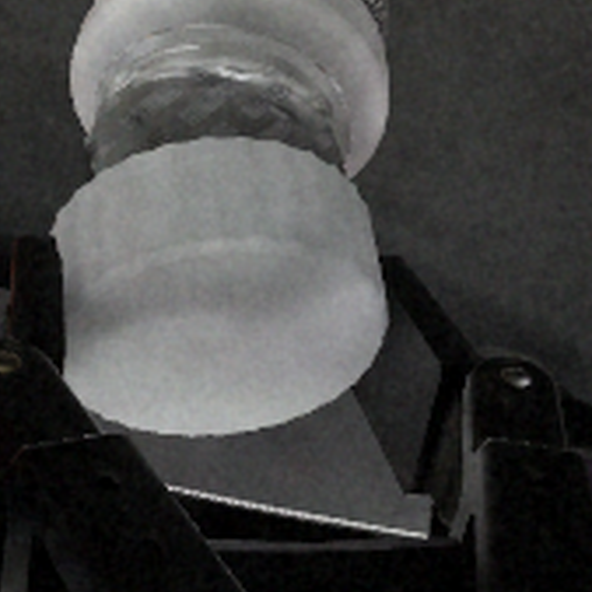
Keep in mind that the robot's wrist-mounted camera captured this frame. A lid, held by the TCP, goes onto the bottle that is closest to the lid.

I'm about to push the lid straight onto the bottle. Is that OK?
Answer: No. Tilt the lid's back end 14° left and 2° to the far side, pivoting on its leading end. Shift the lid 2 mm left and 11 mm to the near side. Then slide it straight on.
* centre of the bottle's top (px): [213, 167]
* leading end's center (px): [209, 252]
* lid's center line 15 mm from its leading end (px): [218, 330]
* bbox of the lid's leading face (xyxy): [45, 135, 370, 345]
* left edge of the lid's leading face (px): [45, 250]
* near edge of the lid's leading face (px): [231, 135]
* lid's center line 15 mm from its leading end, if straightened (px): [193, 330]
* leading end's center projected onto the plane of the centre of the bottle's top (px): [216, 214]
